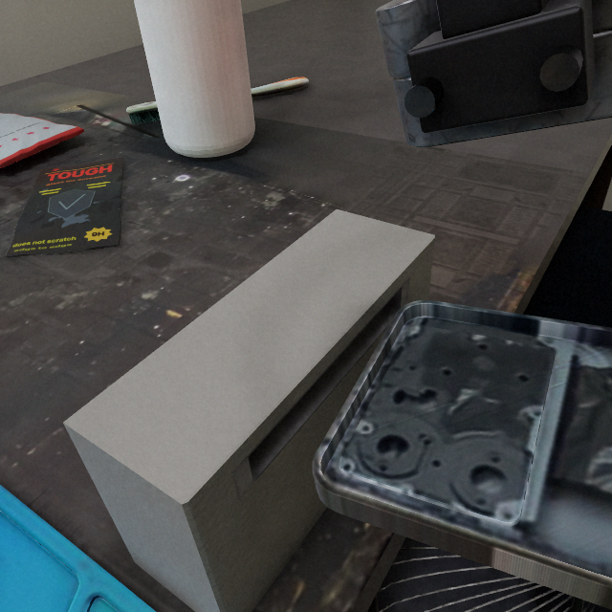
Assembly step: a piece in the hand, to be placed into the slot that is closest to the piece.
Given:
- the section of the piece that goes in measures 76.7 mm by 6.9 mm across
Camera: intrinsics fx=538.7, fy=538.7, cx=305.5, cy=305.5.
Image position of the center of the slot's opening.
[338, 370]
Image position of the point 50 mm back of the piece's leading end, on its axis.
[555, 426]
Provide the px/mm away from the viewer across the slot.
1.4
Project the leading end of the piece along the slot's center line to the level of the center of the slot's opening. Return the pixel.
[337, 370]
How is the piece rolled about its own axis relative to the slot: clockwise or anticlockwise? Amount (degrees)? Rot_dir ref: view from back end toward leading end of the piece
0°
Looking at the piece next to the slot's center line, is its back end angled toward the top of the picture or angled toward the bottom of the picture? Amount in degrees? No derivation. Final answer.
Up, 10°
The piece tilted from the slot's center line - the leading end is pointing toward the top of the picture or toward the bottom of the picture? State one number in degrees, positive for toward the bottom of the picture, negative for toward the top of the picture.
+10
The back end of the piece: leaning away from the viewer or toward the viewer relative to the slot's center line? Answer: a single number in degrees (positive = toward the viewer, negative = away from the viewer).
-1
